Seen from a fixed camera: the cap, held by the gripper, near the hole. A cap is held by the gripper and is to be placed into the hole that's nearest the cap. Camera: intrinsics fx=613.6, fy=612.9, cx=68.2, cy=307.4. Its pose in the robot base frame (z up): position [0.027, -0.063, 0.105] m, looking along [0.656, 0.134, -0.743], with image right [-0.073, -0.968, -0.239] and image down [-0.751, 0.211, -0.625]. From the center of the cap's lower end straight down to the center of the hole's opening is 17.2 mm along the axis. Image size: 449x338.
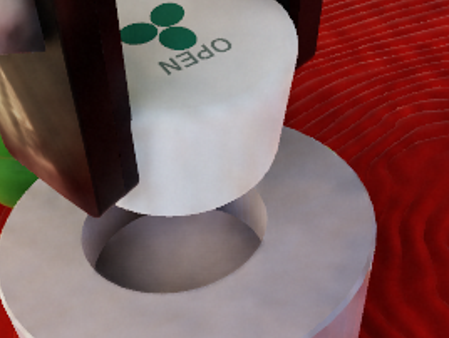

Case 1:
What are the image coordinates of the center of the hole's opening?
[170, 223]

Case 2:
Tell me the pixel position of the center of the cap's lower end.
[170, 141]

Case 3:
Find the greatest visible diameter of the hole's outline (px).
187

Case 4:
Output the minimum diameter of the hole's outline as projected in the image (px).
126

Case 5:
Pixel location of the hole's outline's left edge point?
[81, 238]

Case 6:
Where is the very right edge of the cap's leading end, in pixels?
[275, 130]

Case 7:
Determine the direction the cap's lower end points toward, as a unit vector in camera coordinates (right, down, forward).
[0.12, 0.52, 0.85]

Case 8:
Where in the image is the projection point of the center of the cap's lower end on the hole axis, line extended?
[157, 139]

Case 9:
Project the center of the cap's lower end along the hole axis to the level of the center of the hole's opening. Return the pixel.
[182, 226]

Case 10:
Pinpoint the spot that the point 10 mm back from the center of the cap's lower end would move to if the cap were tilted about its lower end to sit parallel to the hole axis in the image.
[161, 79]

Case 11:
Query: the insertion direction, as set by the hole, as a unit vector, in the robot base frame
[0.00, 0.00, -1.00]

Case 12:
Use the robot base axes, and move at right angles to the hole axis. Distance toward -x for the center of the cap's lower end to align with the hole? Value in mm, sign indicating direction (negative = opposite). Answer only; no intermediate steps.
-1

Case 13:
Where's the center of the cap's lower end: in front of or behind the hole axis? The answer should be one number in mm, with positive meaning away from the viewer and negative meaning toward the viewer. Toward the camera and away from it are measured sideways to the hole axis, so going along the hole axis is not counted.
-1

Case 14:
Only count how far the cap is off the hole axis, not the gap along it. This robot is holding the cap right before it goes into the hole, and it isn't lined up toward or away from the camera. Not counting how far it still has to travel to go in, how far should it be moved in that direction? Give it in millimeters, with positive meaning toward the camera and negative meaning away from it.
-1 mm

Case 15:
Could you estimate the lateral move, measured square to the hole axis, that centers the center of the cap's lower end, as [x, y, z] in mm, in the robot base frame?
[1.3, 1.7, 0.0]

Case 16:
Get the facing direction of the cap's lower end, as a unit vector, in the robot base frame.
[0.15, 0.11, -0.98]

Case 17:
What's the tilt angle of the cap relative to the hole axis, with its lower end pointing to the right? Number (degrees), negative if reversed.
-6.9

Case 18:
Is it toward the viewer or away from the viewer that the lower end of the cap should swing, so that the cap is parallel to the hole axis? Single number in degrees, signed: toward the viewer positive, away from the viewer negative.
+8.4

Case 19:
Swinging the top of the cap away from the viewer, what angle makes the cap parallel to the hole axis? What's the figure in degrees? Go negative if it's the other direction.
+8.4

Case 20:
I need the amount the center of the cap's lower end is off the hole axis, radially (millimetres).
2
